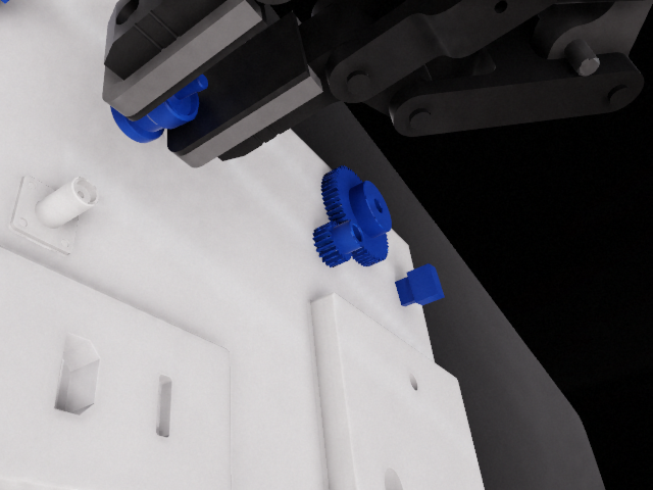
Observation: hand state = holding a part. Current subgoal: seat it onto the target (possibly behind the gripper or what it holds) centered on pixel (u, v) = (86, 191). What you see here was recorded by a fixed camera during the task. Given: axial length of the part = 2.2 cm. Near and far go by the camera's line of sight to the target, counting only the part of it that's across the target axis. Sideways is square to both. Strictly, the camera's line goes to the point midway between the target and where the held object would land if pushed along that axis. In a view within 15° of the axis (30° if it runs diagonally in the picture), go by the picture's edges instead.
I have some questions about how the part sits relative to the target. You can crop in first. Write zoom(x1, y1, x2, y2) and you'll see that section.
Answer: zoom(0, 30, 310, 340)
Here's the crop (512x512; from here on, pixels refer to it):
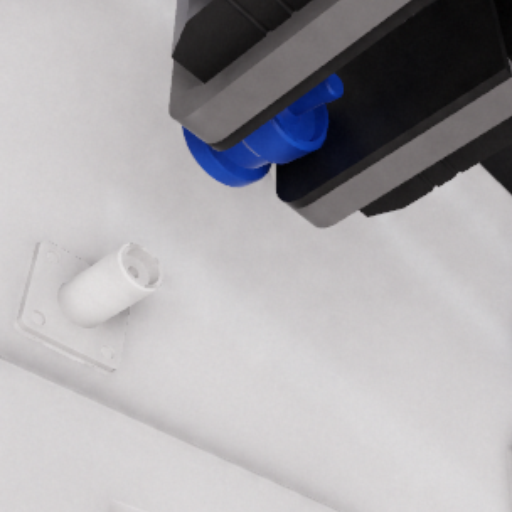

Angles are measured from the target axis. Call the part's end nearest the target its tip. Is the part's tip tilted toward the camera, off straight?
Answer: No.

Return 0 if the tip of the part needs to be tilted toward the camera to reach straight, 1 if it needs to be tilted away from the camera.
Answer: 0

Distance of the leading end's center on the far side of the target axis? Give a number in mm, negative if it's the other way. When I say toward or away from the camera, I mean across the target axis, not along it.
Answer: -2.0

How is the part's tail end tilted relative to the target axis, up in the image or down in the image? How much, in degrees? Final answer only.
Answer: 5.7° down

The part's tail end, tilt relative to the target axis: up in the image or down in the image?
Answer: Down

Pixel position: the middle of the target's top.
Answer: (142, 266)

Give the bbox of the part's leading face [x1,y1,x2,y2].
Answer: [179, 91, 259, 188]

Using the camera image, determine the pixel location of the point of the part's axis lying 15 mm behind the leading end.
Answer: (298, 101)

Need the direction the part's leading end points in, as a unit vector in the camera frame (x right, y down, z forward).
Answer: [-0.85, 0.23, 0.47]

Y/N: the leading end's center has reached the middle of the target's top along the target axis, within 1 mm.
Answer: No

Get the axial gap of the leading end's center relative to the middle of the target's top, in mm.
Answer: 26.7

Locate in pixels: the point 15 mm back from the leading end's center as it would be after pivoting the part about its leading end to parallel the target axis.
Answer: (299, 87)

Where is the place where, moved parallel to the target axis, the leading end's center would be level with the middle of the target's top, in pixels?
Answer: (97, 222)
